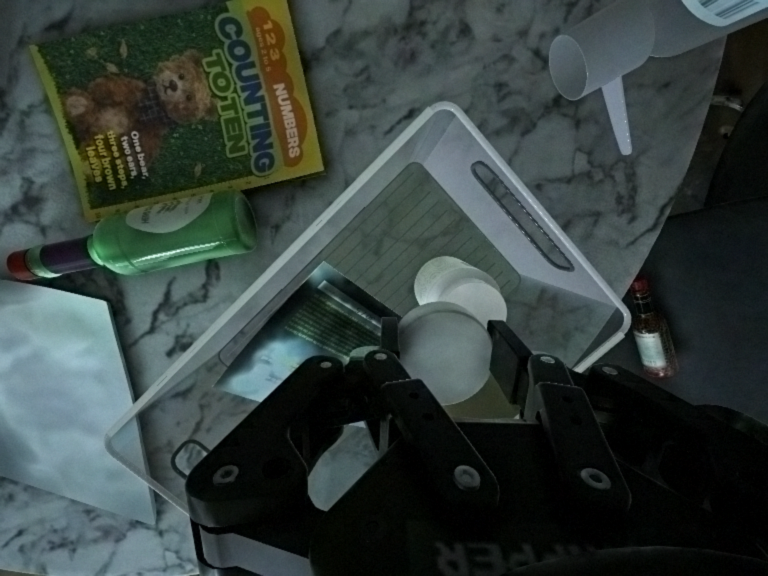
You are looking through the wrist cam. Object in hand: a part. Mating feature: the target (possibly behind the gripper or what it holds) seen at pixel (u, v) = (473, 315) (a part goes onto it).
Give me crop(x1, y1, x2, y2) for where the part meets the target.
crop(210, 210, 520, 520)
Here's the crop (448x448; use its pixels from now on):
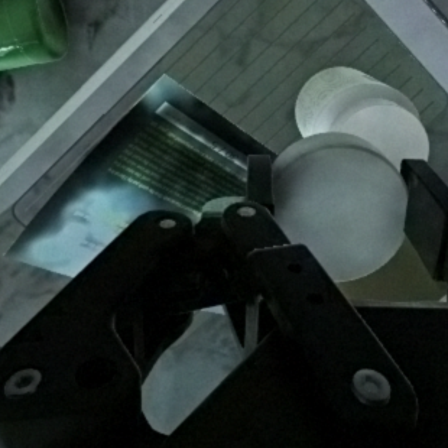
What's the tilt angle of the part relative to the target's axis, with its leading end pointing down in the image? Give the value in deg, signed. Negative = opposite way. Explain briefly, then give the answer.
Leading end at (329, 197)
10 mm back along its center line: (334, 209)
If it were straight, that would be at (335, 208)
The difference has a component of 0.5 px down in the image
At about 2.9 px/mm, that's 0.5 / 2.9 = 0.2 mm
Its rear end leans asin(0.2 / 10) = 1° that way, so its leading end points up in the image
Final answer: -1
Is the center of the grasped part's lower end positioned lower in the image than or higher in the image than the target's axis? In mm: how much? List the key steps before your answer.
Leading end at (329, 197), target at (380, 152)
Gap along the axis ≈ 37.7 mm
Pushed straight on, it lands at (313, 164)
Its miss has a component of 12.0 px down in the image
Scale that way ≈ 2.31 px/mm
Offset = 12.0 / 2.31 = 5.2 mm
Final answer: lower, 5.2 mm
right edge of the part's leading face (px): (397, 197)
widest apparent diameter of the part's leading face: 137 px
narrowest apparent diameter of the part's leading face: 126 px
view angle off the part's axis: 24 degrees
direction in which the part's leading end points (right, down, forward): [-0.01, -0.22, 0.98]
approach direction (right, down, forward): [-0.03, -0.20, 0.98]
